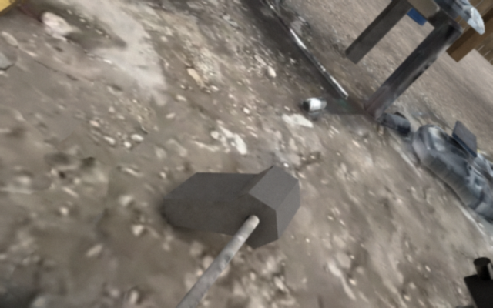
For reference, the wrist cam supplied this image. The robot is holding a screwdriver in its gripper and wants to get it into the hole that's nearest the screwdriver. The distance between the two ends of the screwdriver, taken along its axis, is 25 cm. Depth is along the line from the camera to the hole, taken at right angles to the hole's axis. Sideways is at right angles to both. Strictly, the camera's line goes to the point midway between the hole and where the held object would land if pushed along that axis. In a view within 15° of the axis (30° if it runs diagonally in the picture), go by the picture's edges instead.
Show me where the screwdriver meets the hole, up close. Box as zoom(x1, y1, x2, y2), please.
zoom(200, 180, 300, 280)
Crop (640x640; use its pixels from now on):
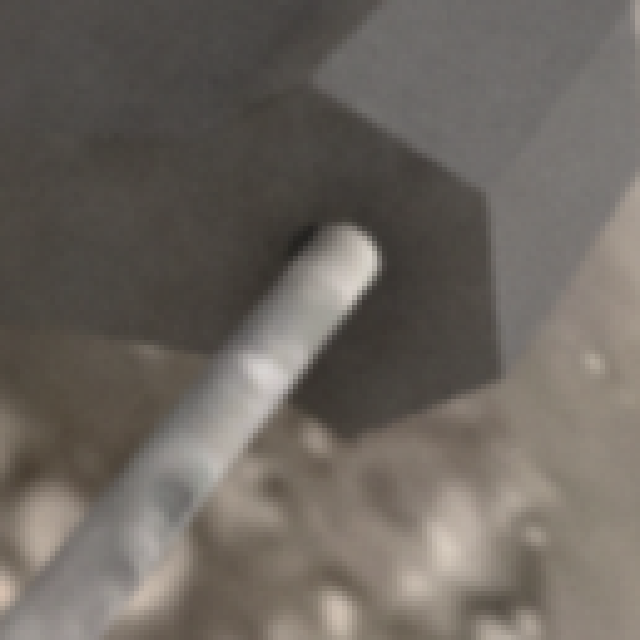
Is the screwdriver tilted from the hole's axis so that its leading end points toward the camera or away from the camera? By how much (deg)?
0°
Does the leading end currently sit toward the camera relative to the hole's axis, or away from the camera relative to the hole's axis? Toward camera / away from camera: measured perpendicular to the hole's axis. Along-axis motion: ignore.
Toward
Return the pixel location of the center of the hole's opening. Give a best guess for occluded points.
(328, 266)
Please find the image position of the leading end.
(345, 255)
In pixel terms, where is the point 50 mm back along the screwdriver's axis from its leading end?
(155, 488)
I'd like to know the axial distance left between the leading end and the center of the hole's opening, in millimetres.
3.2 mm
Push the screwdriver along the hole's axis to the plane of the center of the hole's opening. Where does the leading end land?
(356, 242)
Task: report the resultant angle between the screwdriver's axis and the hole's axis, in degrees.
0°
